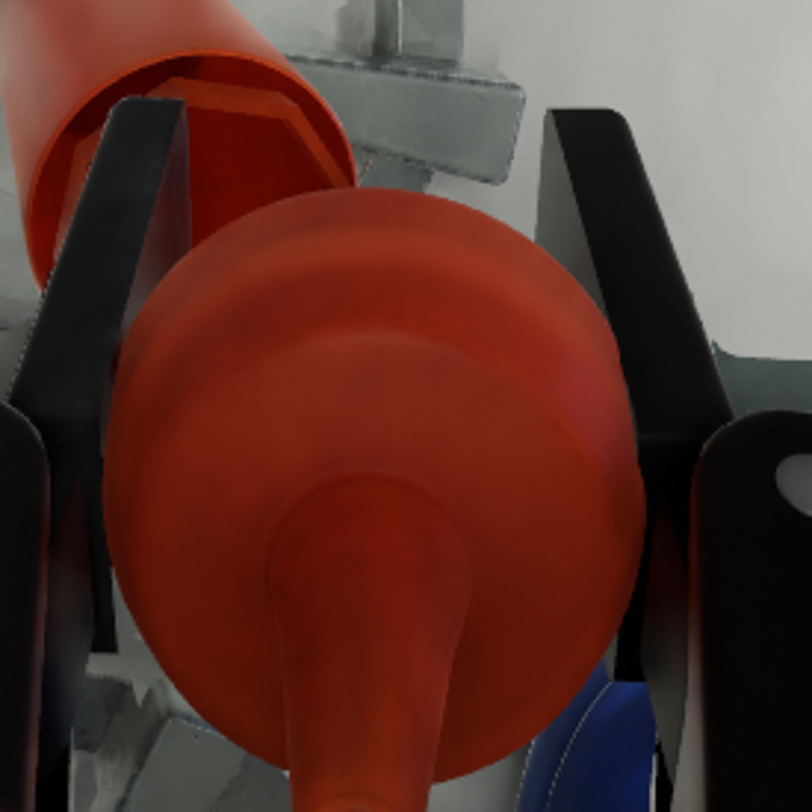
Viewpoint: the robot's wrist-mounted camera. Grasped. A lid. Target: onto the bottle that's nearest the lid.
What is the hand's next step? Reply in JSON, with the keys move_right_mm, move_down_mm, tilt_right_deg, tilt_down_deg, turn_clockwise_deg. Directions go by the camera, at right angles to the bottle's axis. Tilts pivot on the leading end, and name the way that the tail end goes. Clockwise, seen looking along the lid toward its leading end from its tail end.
{"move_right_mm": -0.5, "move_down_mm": -0.2, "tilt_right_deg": 20, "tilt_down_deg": 0, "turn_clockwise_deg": 0}
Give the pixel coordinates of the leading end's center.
[370, 445]
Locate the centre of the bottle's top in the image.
[214, 238]
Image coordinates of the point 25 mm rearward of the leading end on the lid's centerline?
[381, 715]
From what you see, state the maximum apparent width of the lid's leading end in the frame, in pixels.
538 px
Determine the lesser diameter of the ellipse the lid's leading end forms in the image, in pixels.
513 px
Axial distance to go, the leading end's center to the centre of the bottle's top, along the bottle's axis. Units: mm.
40.4 mm
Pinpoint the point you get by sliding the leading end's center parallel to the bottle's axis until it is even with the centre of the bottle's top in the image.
[219, 239]
